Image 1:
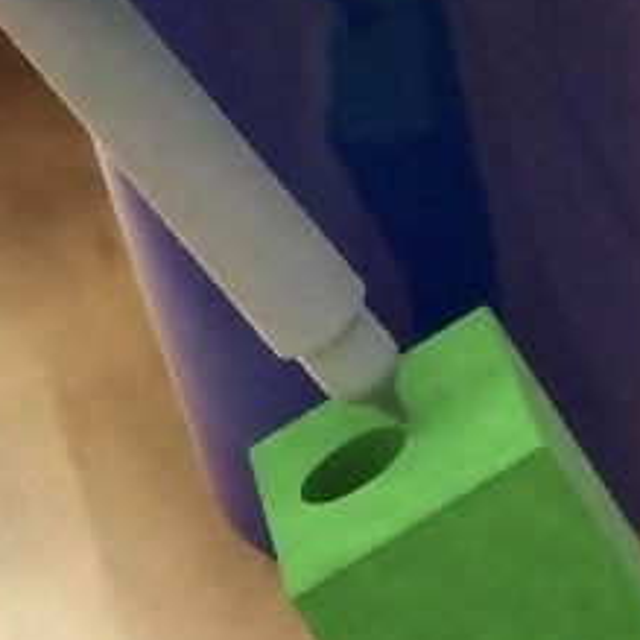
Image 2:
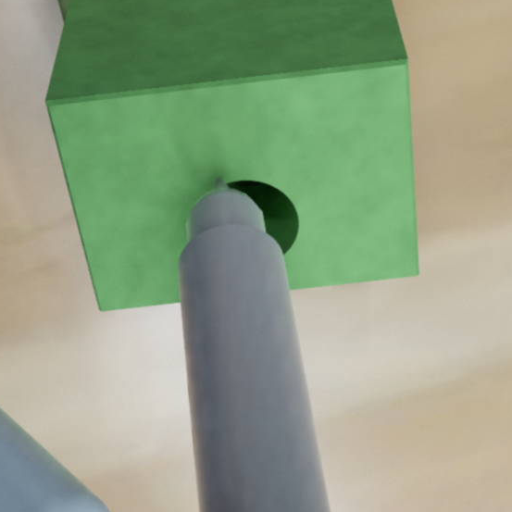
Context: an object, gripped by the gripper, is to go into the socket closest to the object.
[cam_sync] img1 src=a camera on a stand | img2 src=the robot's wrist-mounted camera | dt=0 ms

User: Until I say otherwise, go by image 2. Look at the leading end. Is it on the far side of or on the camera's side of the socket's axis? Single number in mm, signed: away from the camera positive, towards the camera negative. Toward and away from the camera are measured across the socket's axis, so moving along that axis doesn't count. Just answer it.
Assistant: -6.4

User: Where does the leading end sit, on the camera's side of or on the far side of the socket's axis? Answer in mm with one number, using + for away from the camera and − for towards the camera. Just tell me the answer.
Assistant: -6.4

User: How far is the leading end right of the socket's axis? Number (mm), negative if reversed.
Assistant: -3.0

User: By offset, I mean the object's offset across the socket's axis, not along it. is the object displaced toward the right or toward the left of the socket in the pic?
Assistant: toward the left

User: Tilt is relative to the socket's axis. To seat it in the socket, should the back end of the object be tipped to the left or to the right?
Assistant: left

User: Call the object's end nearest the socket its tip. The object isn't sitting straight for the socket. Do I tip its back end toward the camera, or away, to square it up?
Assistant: Toward

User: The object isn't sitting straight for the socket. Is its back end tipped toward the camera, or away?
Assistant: Away

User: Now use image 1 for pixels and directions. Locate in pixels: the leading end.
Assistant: (405, 421)

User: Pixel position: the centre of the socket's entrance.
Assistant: (353, 464)

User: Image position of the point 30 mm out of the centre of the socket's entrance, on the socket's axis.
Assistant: (200, 233)

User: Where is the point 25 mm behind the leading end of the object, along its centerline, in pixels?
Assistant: (262, 248)

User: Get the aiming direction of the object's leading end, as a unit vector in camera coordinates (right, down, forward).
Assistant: [0.56, 0.72, 0.40]

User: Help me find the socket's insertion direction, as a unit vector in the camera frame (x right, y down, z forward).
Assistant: [0.50, 0.80, 0.34]

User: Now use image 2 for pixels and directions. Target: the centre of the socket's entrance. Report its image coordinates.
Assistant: (245, 225)

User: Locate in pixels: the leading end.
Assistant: (219, 181)

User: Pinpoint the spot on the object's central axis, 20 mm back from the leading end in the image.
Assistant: (235, 296)

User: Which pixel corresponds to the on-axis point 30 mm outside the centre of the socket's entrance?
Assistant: (250, 395)

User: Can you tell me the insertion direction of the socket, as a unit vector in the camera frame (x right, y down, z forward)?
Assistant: [-0.05, -0.59, 0.80]

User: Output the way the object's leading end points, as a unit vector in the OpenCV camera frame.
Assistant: [-0.13, -0.66, 0.74]

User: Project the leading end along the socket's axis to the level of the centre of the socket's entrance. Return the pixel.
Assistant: (219, 180)

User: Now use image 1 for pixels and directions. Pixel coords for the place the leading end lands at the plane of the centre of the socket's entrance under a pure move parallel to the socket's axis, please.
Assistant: (406, 422)
